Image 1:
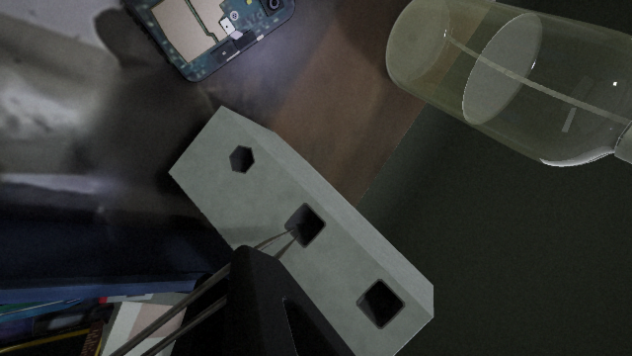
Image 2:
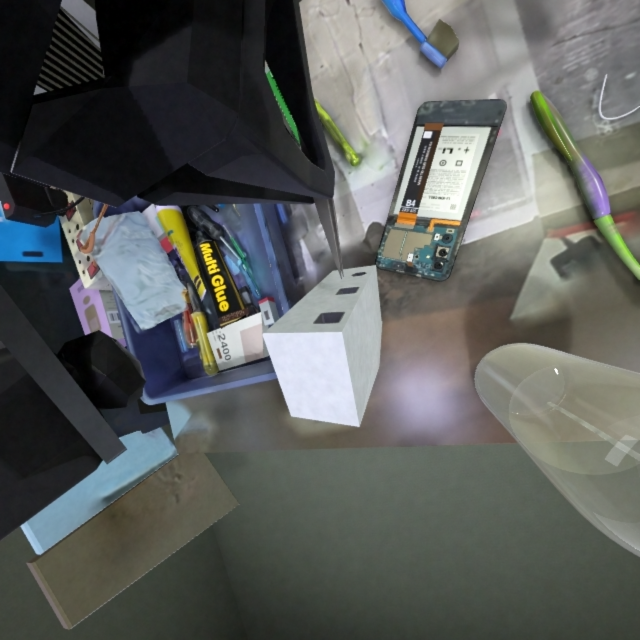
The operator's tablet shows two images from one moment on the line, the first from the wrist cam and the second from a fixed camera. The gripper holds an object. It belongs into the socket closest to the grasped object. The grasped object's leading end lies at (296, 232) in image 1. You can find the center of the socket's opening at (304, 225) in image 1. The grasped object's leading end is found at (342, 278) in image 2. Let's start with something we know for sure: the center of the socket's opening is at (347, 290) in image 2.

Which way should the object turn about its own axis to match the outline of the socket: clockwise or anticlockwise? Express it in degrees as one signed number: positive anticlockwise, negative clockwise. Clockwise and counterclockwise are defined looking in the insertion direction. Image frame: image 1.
13
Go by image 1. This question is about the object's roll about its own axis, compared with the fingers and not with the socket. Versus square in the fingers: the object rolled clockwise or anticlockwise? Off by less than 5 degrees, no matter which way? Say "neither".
neither
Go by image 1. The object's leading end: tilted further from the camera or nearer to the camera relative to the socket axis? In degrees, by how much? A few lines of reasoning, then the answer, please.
Leading end at (296, 232)
50 mm back along its center line: (247, 268)
If it were straight, that would be at (225, 241)
The difference has a component of 18.3 px nearer to the camera
At about 3.38 px/mm, that's 18.3 / 3.38 = 5.4 mm
Its rear end leans asin(5.4 / 50) = 6° that way, so its leading end points further from the camera
Final answer: further, 6 degrees
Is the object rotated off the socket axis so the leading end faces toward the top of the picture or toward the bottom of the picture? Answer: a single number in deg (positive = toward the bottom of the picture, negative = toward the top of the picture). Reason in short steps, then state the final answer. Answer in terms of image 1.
Leading end at (296, 232)
50 mm back along its center line: (247, 268)
If it were straight, that would be at (225, 241)
The difference has a component of 29.5 px toward the bottom of the picture
At about 3.94 px/mm, that's 29.5 / 3.94 = 7.5 mm
Its rear end leans asin(7.5 / 50) = 9° that way, so its leading end points toward the top of the picture
Final answer: -9
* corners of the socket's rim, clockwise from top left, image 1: (304, 203), (325, 224), (304, 247), (284, 225)
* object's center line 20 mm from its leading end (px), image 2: (335, 249)
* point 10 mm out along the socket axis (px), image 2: (345, 276)
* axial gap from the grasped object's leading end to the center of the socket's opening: 9.8 mm
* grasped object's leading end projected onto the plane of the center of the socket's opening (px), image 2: (344, 291)
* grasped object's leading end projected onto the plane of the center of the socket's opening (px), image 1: (305, 230)
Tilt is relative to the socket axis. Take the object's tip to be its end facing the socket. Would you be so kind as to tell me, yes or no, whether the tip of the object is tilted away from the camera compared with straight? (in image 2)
Yes
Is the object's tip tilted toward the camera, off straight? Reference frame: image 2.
No.
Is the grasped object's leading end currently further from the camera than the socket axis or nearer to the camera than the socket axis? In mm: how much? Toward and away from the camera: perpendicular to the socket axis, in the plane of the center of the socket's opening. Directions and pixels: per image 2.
nearer, 1.3 mm
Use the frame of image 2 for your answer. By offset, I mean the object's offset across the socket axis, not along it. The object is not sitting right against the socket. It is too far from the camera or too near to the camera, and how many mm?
Too near to the camera, by 1.3 mm.
